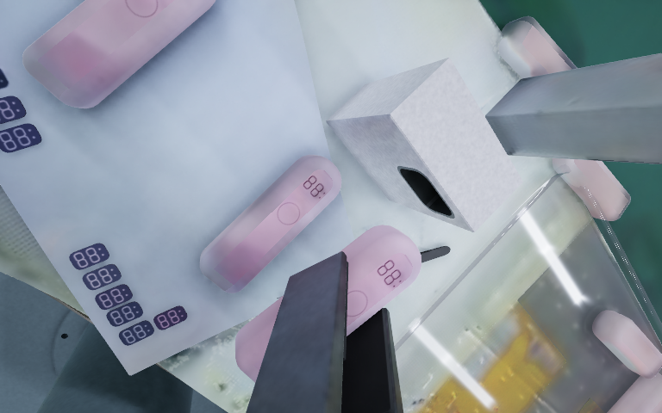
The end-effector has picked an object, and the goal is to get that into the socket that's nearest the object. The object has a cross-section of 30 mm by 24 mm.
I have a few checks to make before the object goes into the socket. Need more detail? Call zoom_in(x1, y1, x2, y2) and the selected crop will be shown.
zoom_in(170, 13, 570, 413)
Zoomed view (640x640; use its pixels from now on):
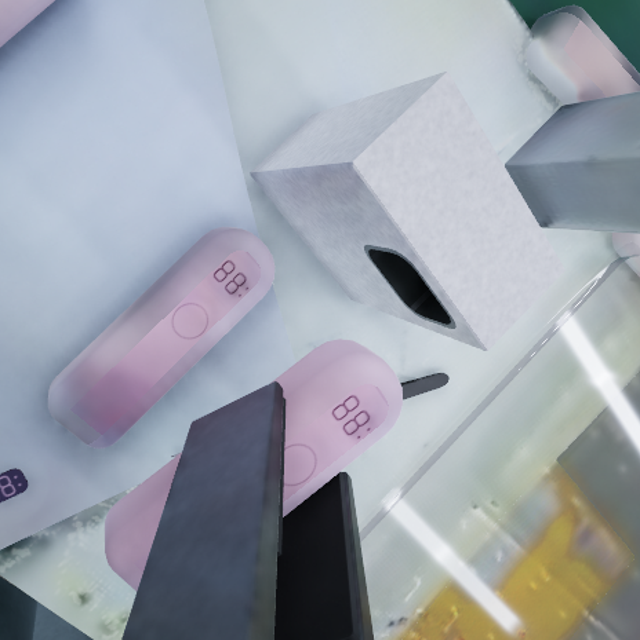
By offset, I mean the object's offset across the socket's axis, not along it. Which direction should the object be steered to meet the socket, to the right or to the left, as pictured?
It should be steered to the left.
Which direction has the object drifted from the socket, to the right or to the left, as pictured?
It has drifted to the right.
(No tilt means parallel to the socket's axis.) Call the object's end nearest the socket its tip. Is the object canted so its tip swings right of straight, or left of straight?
Right
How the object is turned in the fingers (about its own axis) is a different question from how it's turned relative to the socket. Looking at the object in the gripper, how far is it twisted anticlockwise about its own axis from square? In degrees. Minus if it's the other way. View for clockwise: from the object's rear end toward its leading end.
0.2
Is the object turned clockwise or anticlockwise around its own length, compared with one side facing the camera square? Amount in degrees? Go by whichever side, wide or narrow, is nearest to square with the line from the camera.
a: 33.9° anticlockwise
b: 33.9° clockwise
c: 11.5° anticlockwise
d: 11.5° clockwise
b
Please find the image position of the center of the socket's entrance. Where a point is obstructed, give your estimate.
(408, 286)
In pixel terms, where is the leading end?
(383, 364)
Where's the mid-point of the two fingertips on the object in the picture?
(272, 452)
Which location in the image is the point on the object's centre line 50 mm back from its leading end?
(253, 466)
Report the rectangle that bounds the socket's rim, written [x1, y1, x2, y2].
[368, 249, 450, 324]
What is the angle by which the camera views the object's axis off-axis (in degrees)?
79.3°
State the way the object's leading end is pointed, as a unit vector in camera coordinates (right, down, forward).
[0.79, -0.61, 0.07]
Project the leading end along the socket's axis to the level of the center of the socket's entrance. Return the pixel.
(436, 310)
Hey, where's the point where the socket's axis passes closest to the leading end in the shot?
(356, 338)
